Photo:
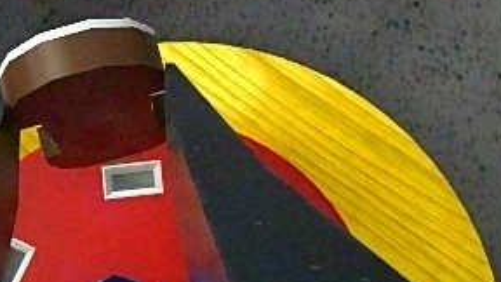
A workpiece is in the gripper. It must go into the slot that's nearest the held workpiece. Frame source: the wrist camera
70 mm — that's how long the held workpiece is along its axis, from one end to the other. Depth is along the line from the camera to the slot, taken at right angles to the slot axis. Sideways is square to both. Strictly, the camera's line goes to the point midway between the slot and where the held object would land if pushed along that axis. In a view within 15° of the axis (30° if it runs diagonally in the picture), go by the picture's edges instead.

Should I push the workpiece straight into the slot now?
No. Roll the workpiece 9.2° clockwise, as seen from its tail end. Then guide it straight in.
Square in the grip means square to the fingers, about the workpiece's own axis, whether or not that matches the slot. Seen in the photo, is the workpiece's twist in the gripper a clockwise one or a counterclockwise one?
It's a counterclockwise twist.
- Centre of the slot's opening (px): (132, 179)
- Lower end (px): (122, 159)
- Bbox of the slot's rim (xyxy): [106, 164, 158, 194]
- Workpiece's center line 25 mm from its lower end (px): (108, 128)
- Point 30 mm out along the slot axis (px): (115, 144)
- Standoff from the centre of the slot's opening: 17.6 mm
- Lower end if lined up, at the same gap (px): (123, 160)
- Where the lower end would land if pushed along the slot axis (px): (131, 178)
